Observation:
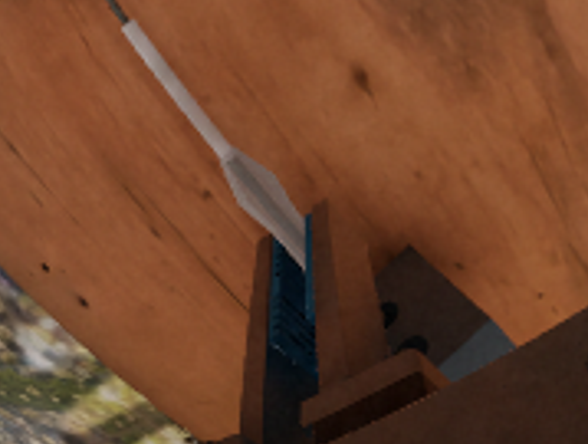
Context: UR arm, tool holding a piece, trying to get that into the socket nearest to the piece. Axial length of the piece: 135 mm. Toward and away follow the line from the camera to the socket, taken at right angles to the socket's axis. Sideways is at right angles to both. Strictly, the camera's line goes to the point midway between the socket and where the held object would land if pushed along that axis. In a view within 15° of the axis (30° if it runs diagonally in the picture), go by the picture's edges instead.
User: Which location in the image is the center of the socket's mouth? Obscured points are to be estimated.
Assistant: (383, 316)
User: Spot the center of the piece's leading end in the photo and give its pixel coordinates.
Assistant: (375, 322)
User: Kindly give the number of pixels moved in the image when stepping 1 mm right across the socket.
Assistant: 2.9
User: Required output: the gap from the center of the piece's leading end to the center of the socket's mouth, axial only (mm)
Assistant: 2.7
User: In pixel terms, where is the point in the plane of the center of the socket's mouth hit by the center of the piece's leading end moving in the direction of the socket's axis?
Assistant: (380, 327)
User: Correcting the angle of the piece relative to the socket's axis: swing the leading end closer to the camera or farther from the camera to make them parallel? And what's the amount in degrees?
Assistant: 1 degree farther
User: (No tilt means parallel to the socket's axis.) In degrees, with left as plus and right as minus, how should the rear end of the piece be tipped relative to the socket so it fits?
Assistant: +2°
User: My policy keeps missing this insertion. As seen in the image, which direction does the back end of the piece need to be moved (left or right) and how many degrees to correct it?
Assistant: Left, 2 degrees
